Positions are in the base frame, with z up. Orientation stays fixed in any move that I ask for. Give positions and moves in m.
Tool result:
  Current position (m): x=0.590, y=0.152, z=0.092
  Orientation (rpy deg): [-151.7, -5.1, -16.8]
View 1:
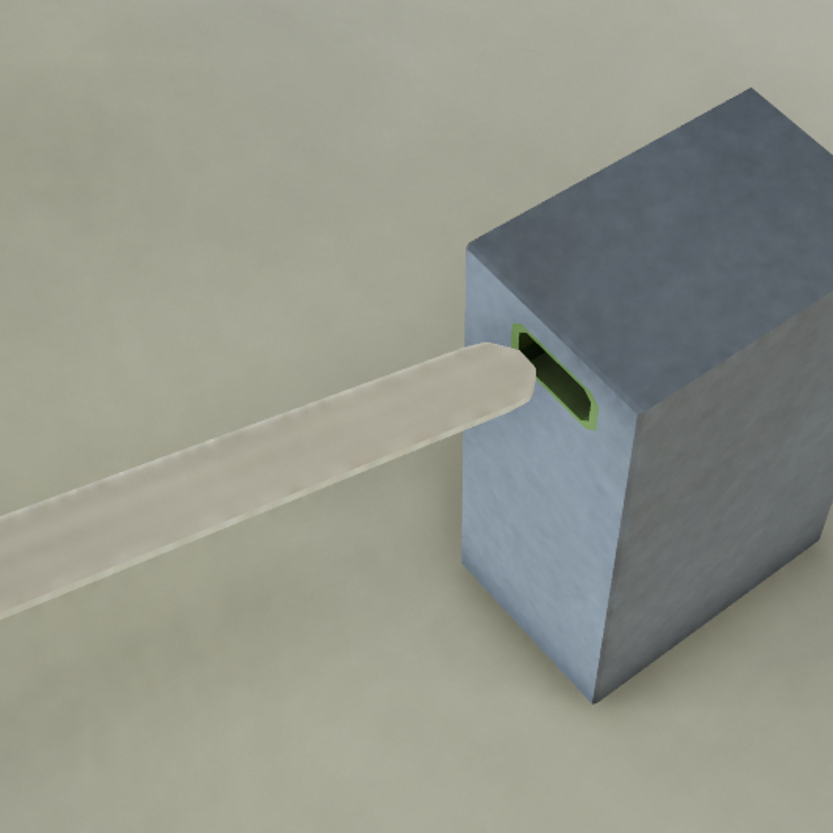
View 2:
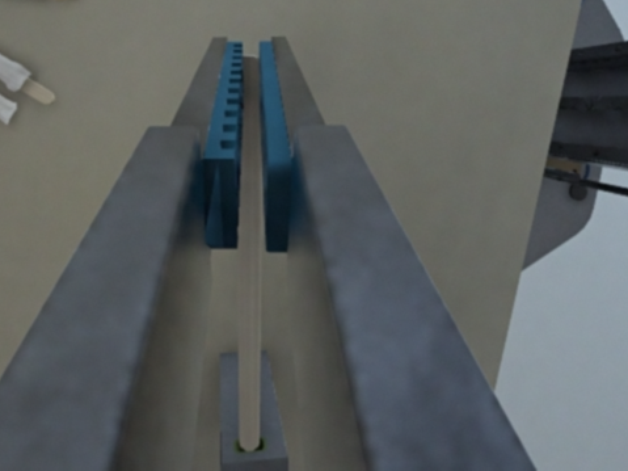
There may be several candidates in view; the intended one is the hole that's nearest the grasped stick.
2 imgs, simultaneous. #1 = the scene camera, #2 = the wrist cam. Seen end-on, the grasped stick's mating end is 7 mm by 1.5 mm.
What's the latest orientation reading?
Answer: [-151.7, -5.1, -16.8]
